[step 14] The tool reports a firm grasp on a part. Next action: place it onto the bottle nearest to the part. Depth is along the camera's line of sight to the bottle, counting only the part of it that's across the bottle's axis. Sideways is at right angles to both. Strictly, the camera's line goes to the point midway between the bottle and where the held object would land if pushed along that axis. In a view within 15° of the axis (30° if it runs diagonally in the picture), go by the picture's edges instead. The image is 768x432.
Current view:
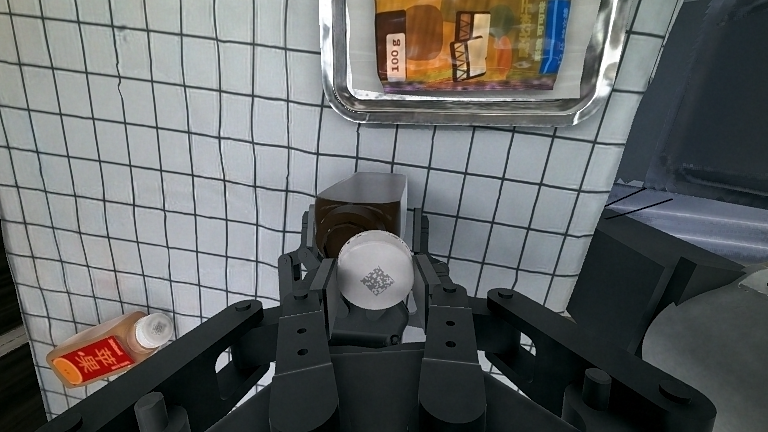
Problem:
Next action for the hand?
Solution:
Tilt the part's rear end 9.1° left, pivoting on its leading end. Move the part 17.1 mm left and 10.2 mm away from the camera. Then push it straight on.

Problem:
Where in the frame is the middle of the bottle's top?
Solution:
(347, 250)

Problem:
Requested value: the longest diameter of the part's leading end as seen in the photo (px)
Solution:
75 px

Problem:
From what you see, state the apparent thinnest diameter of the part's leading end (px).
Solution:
66 px

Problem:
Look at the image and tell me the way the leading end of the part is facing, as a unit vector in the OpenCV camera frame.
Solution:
[-0.04, -0.35, 0.94]

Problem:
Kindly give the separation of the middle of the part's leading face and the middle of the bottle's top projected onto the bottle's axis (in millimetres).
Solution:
23.7 mm

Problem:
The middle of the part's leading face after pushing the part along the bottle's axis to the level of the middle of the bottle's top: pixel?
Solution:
(380, 247)

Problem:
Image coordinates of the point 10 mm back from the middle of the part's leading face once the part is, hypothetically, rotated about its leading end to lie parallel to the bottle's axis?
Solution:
(372, 273)

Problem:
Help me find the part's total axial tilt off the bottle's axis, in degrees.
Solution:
9.1°
